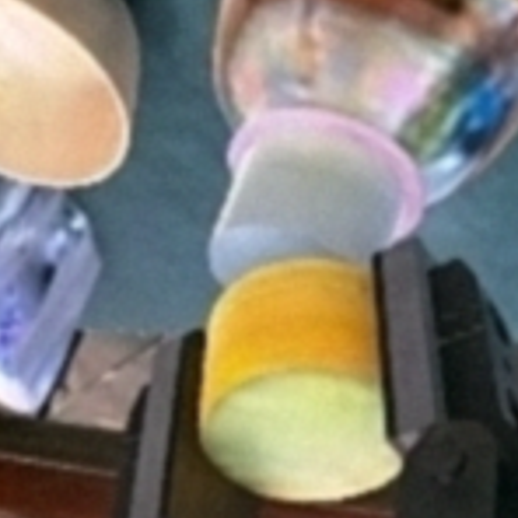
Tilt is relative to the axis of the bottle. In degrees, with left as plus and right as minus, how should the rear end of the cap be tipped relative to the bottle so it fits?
+13°
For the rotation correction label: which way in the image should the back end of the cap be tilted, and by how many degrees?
Left, 13°
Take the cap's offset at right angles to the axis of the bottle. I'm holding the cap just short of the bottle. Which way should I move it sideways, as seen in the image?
Left.
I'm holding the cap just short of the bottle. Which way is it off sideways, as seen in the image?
Right.
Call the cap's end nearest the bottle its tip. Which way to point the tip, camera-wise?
Toward the camera.
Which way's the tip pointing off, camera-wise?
Away from the camera.
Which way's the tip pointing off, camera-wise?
Away from the camera.
